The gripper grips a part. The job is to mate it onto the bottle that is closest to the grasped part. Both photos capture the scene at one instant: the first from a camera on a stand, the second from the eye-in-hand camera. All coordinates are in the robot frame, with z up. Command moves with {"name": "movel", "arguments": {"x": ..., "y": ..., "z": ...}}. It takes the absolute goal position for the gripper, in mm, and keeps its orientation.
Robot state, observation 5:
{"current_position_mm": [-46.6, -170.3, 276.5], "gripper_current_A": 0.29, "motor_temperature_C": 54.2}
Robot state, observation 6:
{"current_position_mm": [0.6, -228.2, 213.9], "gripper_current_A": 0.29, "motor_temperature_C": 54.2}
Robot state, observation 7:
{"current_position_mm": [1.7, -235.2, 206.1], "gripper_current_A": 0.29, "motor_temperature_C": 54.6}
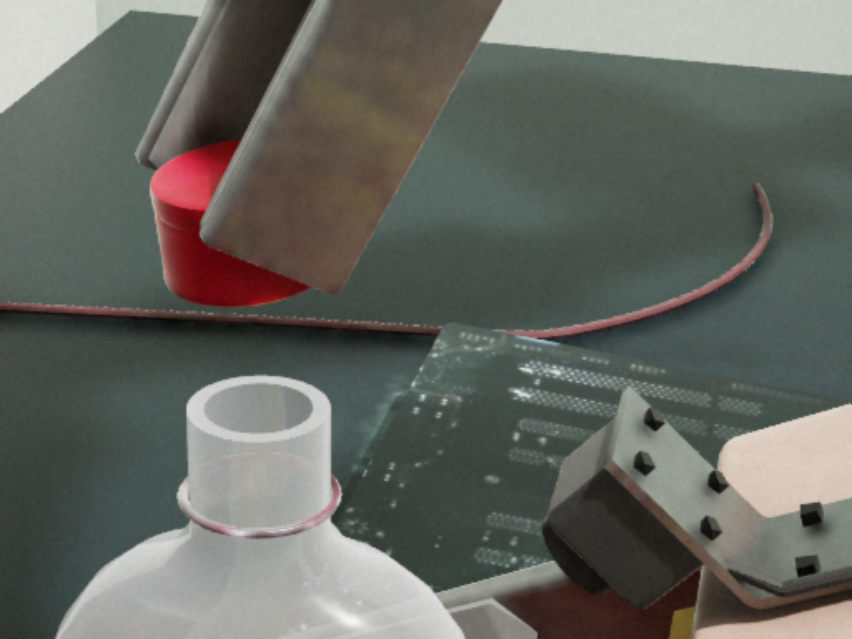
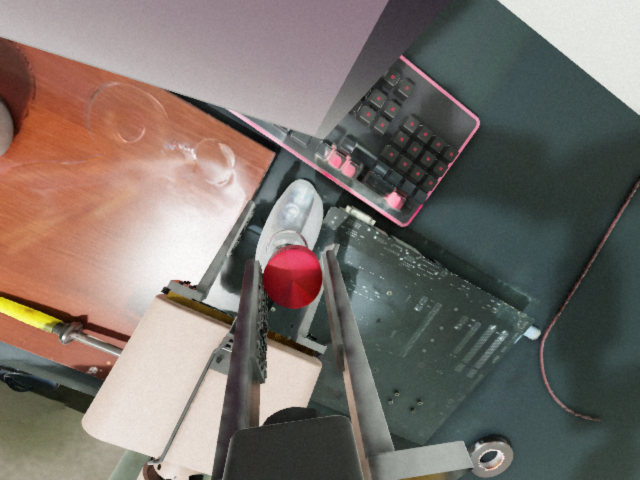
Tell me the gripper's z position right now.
206.1
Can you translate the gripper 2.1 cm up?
{"name": "movel", "arguments": {"x": 1.7, "y": -235.2, "z": 227.1}}
